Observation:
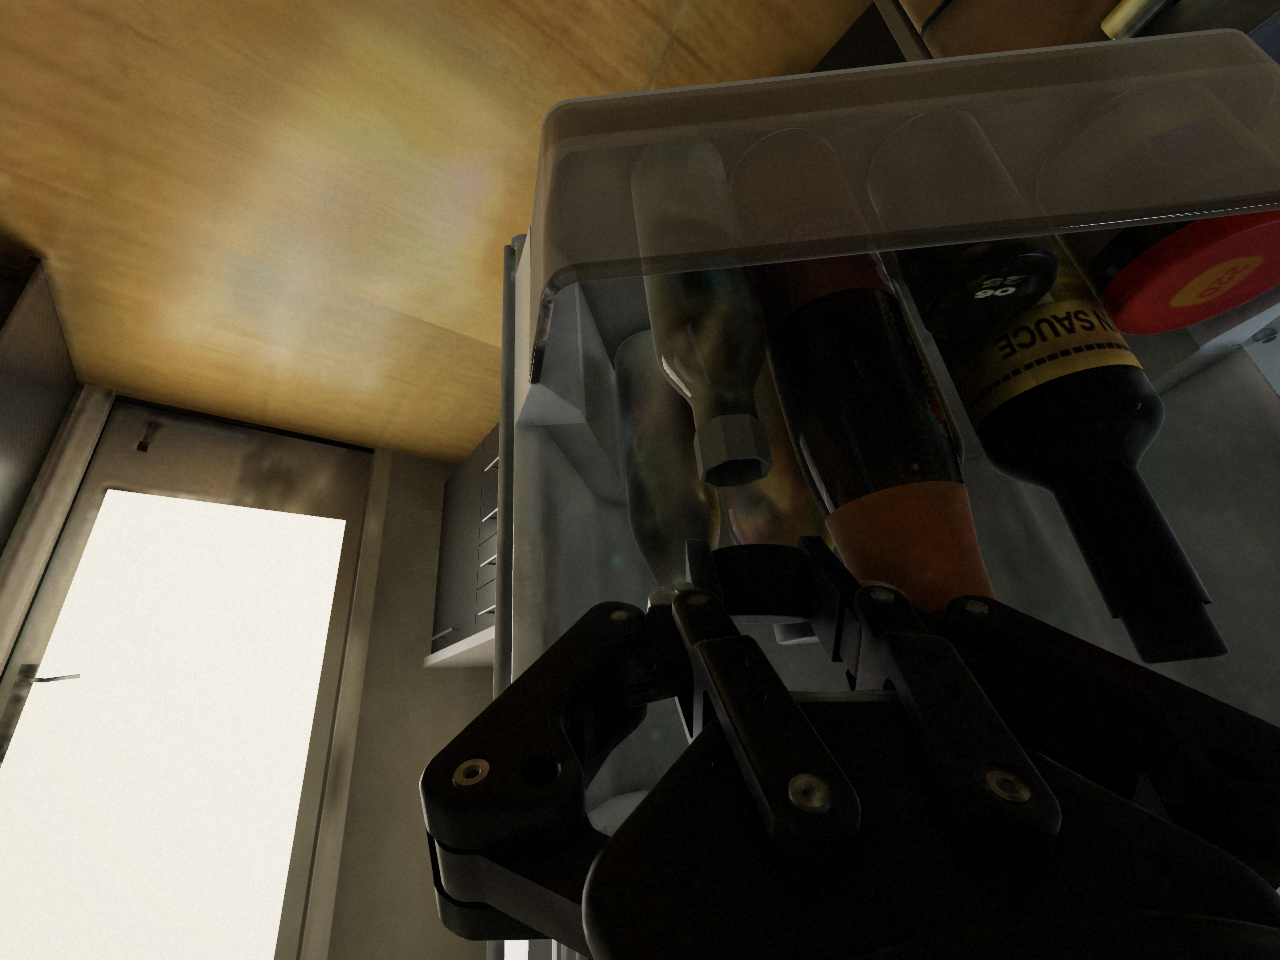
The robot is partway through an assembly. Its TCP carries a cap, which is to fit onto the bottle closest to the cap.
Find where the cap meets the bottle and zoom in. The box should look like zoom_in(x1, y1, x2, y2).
zoom_in(600, 380, 850, 630)
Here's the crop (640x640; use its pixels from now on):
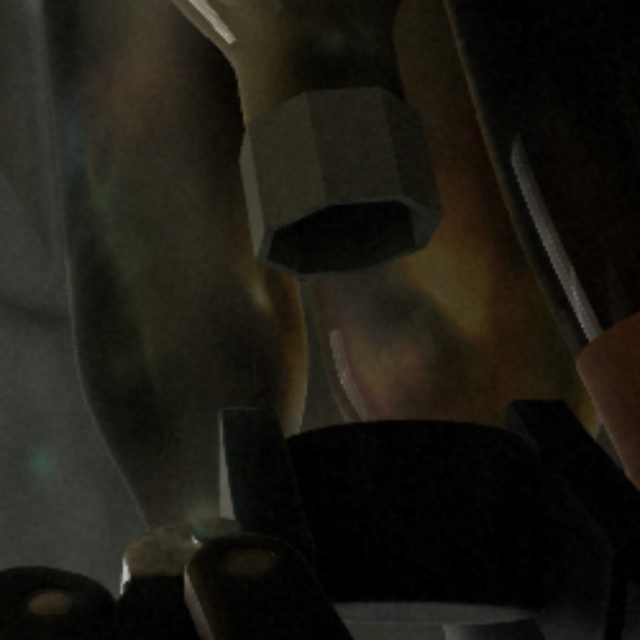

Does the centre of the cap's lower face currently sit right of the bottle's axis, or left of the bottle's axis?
Right

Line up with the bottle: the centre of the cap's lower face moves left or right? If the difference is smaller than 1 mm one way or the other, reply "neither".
Left

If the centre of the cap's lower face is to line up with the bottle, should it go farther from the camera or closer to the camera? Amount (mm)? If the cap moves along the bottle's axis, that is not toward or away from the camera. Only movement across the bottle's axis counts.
4 mm farther

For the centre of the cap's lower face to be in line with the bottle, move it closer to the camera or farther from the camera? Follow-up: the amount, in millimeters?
4 mm farther

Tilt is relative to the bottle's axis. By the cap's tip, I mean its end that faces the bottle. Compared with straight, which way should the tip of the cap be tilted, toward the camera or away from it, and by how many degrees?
Away from the camera, 3°

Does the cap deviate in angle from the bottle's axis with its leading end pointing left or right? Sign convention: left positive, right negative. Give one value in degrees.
-9
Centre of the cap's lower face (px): (402, 446)
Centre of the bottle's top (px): (346, 240)
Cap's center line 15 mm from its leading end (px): (408, 571)
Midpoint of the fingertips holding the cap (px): (384, 478)
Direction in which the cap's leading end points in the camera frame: [0.03, -0.94, 0.34]
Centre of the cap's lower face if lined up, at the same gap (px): (390, 455)
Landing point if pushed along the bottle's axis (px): (356, 227)
